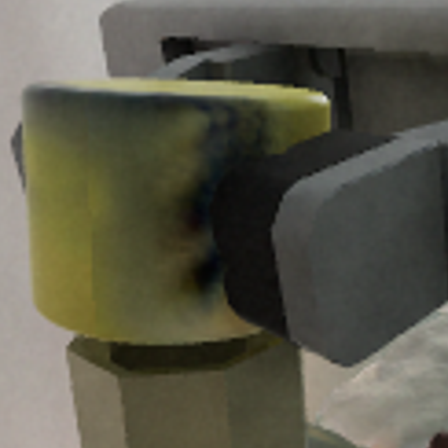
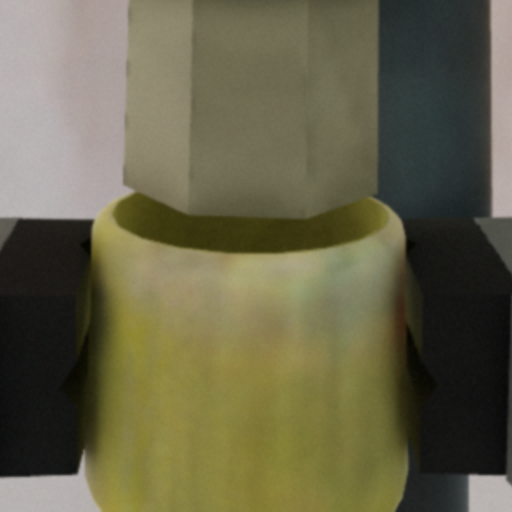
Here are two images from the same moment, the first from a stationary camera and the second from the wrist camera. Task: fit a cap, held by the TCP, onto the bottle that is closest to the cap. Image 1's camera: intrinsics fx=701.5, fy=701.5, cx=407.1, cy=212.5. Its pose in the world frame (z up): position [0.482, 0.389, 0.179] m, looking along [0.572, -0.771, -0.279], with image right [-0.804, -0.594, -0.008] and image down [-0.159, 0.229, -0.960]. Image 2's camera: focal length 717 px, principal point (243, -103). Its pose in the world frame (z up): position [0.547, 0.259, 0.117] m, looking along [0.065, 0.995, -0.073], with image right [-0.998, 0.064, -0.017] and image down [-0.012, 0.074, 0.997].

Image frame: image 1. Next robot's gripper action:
Swing the cap's tail end 4 degrees to the left and 2 degrees toward the viewer, pivoting on its leading end. Then slide it straight on.
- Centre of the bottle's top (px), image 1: (191, 321)
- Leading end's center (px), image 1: (188, 292)
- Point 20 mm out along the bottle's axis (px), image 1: (175, 163)
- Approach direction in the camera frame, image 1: [0.01, 0.96, 0.28]
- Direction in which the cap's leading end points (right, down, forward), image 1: [-0.05, 0.97, 0.22]
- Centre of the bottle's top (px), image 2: (251, 173)
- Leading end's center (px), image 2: (248, 208)
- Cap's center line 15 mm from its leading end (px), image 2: (247, 355)
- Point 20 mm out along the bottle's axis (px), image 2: (248, 360)
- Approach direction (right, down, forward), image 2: [0.02, -1.00, 0.07]
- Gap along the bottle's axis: 4 mm
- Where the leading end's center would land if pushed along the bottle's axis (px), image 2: (249, 173)
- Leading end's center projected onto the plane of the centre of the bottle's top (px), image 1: (191, 320)
